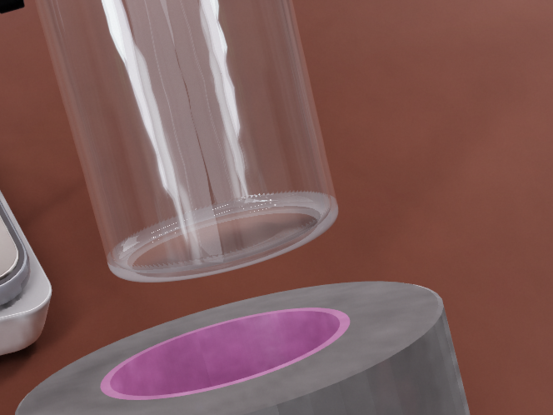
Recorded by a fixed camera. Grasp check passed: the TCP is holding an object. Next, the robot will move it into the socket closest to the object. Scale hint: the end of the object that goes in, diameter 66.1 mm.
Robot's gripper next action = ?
Swing the object's tail end 4 degrees to the far side, pivoting on its leading end. Move the object 8 mm left and 1 mm to the near side. Then slide it straight in.
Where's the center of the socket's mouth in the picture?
(223, 351)
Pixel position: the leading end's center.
(224, 243)
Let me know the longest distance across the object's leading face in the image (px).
232
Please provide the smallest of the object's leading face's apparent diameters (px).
55
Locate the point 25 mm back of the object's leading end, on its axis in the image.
(202, 158)
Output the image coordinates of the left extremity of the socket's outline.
(109, 382)
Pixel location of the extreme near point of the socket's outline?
(230, 382)
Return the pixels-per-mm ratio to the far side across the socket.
0.9
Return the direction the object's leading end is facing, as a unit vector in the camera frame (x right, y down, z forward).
[0.26, 0.93, 0.27]
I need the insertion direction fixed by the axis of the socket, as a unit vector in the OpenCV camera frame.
[0.28, 0.94, 0.20]
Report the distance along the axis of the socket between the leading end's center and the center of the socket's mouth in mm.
30 mm
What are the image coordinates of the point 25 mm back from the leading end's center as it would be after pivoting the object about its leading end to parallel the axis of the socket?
(200, 158)
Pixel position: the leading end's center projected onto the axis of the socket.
(195, 252)
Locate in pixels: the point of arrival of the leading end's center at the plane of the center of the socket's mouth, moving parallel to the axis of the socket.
(251, 342)
